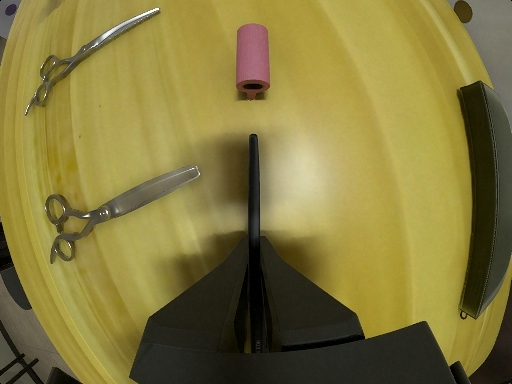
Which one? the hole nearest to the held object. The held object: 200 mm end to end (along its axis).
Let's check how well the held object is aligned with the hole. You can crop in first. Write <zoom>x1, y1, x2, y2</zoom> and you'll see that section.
<zoom>180, 50, 330, 200</zoom>
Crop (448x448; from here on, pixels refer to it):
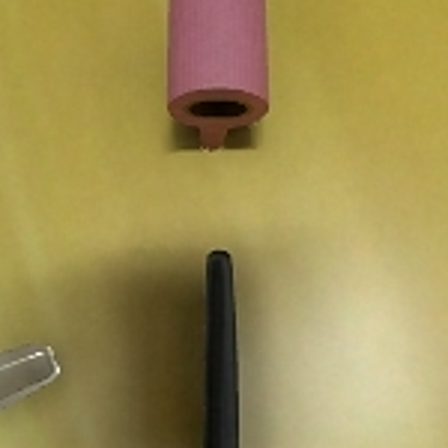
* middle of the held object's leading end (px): (219, 249)
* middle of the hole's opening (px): (218, 109)
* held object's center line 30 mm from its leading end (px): (218, 417)
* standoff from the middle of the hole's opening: 24 mm
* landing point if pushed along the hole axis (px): (217, 126)

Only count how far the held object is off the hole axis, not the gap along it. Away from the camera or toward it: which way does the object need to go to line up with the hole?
toward

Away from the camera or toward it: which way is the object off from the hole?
away
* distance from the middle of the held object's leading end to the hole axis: 8 mm
